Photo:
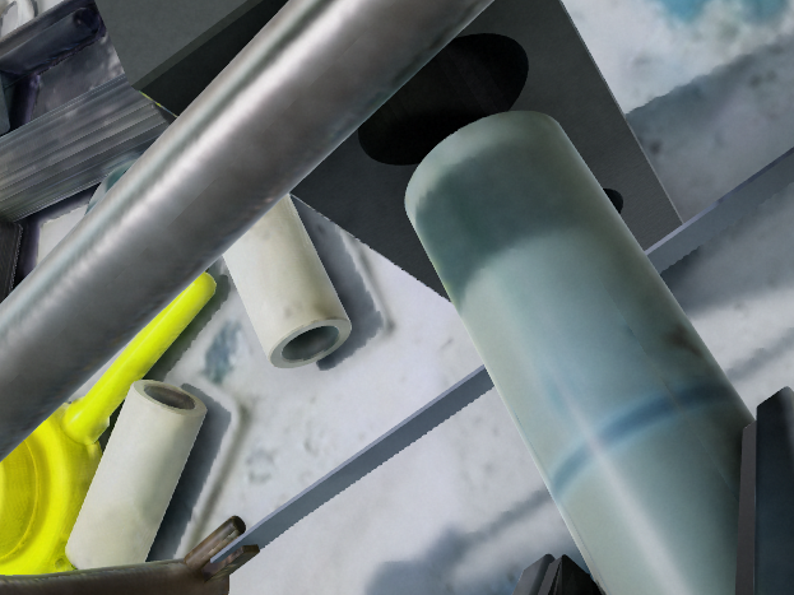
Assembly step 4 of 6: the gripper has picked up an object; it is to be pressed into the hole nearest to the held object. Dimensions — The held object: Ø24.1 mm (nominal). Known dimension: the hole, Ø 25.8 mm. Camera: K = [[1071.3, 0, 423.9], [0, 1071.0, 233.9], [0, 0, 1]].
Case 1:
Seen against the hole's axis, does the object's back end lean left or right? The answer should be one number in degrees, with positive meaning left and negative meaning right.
0

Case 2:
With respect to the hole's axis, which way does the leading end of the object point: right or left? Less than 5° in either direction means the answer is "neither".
neither

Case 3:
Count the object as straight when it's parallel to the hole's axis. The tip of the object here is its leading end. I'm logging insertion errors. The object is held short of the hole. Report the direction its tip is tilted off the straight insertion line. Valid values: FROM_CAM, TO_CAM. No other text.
FROM_CAM

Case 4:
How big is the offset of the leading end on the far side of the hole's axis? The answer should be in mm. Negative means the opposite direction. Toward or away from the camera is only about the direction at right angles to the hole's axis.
4.9

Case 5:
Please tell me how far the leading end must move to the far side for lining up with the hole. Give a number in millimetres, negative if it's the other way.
-4.9

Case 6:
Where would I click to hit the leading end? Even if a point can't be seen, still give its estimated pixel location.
(485,173)

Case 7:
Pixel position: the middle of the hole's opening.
(444,103)

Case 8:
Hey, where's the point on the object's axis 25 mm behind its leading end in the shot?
(568,316)

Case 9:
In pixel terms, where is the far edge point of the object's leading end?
(509,213)

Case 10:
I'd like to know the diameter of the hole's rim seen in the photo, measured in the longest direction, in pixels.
189

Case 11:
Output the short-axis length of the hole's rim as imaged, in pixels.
102

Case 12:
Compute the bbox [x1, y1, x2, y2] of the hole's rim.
[358, 33, 528, 164]

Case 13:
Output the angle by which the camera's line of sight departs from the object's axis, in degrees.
55

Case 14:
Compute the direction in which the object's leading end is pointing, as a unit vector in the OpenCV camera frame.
[-0.38, -0.74, 0.55]

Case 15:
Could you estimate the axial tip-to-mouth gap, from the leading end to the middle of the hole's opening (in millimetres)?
10.0

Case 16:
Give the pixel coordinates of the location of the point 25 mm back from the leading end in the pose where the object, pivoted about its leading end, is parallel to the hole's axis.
(574,323)

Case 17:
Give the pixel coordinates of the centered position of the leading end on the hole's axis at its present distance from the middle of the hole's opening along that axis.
(477,157)

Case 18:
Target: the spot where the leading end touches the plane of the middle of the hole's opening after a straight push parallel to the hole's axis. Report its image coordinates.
(453,119)

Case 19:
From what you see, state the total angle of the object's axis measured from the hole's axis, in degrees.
6
